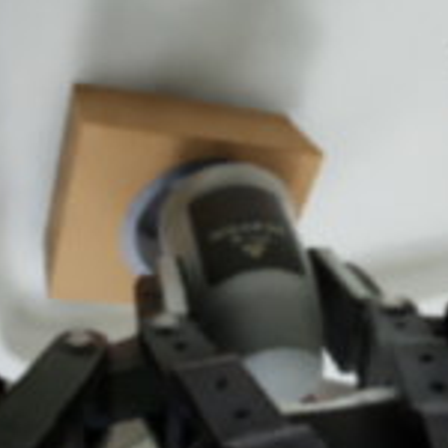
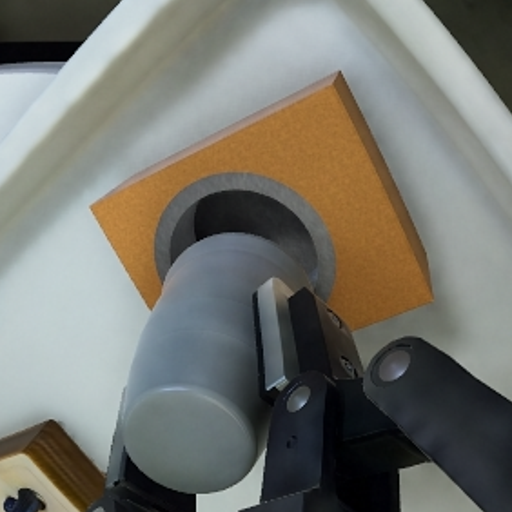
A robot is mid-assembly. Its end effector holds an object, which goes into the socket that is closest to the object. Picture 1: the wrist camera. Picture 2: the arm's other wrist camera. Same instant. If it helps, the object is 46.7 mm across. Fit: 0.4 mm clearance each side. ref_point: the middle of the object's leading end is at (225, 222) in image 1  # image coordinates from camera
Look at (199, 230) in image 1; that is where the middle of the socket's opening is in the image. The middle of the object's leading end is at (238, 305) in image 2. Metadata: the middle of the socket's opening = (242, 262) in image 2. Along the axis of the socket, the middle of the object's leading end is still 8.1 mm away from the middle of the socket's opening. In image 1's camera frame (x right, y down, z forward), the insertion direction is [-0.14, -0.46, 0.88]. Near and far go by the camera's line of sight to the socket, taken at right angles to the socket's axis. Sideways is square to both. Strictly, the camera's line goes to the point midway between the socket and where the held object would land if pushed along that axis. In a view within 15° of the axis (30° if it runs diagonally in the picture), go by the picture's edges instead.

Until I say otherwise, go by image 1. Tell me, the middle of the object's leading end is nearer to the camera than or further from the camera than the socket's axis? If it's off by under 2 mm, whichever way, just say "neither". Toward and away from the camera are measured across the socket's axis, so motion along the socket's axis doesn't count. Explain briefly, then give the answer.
Image 1: leading end at (225, 222), socket at (199, 230)
Image 2: leading end at (238, 305), socket at (242, 262)
Let g be the gap along the axis, d the offset away from image 1's camera, and s the offset to the right in image 1
s ≈ 9.4 mm
In image 1 it looks 1.1 mm out along the axis: 0.63 g + 0.78 d - 0.03 s = 1.1
In image 2 it looks 5.2 mm across the axis (right is positive): -1.0 d + 0.05 s = 5.2
Solving: g = 8.0 mm, d = -4.7 mm
So: nearer

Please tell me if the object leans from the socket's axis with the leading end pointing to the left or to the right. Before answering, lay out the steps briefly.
Leading end at (225, 222)
50 mm back along its center line: (255, 327)
If it were straight, that would be at (279, 322)
The difference has a component of 24.0 px to the left
At about 3.68 px/mm, that's 24.0 / 3.68 = 6.5 mm
Its tail end leans asin(6.5 / 50) = 7° that way, so its leading end points to the right
So: right

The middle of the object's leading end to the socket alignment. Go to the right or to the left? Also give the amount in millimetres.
left, 9.4 mm

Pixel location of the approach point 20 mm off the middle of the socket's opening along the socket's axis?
(215, 265)

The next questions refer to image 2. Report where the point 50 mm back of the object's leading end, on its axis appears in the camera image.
(206, 391)

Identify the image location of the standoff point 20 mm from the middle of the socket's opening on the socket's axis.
(225, 292)

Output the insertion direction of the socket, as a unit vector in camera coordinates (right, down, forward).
[0.29, -0.29, 0.91]

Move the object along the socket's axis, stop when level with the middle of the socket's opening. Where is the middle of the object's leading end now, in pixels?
(244, 292)

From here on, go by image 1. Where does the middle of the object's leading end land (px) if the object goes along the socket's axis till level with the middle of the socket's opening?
(218, 209)

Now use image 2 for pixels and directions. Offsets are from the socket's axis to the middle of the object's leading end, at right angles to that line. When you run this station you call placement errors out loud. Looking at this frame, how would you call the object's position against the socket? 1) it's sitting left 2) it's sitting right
2

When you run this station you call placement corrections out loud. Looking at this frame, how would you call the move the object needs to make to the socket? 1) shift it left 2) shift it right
1
